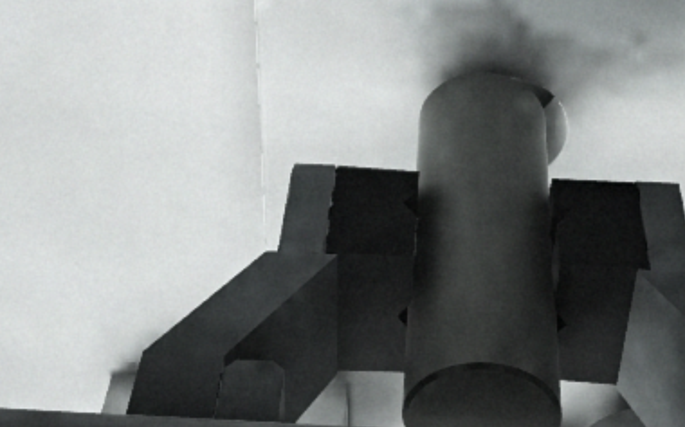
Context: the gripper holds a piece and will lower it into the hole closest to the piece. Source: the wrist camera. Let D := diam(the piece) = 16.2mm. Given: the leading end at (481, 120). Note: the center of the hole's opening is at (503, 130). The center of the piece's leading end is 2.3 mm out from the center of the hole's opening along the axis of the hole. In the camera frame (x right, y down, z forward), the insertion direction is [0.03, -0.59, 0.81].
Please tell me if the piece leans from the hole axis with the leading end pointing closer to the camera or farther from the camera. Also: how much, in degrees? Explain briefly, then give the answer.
Leading end at (481, 120)
30 mm back along its center line: (481, 287)
If it were straight, that would be at (482, 278)
The difference has a component of 8.7 px farther from the camera
At about 6.66 px/mm, that's 8.7 / 6.66 = 1.3 mm
Its rear end leans asin(1.3 / 30) = 2° that way, so its leading end points closer to the camera
=> 2° closer
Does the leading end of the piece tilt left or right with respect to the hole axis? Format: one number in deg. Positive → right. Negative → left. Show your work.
Leading end at (481, 120)
30 mm back along its center line: (481, 287)
If it were straight, that would be at (482, 278)
The difference has a component of 1.4 px left
At about 8.98 px/mm, that's 1.4 / 8.98 = 0.2 mm
Its rear end leans asin(0.2 / 30) = 0° that way
=> 0
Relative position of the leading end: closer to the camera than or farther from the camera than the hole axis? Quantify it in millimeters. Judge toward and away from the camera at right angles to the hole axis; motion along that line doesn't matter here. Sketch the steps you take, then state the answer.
Leading end at (481, 120), hole at (503, 130)
Gap along the axis ≈ 2.3 mm
Pushed straight in, it lands at (481, 110)
Its miss has a component of 20.5 px closer to the camera
Scale that way ≈ 6.21 px/mm
Offset = 20.5 / 6.21 = 3.3 mm
=> 3.3 mm closer
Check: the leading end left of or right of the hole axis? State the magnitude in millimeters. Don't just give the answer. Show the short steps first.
Leading end at (481, 120), hole at (503, 130)
Gap along the axis ≈ 2.3 mm
Pushed straight in, it lands at (481, 110)
Its miss has a component of 20.9 px left
Scale that way ≈ 7.67 px/mm
Offset = 20.9 / 7.67 = 2.7 mm
=> 2.7 mm left
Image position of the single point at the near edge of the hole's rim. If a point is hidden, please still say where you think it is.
(502, 77)
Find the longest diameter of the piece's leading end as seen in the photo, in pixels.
126
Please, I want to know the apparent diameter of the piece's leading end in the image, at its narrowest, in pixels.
98
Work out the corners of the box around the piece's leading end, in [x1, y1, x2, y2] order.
[419, 70, 544, 168]
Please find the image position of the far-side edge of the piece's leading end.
(483, 168)
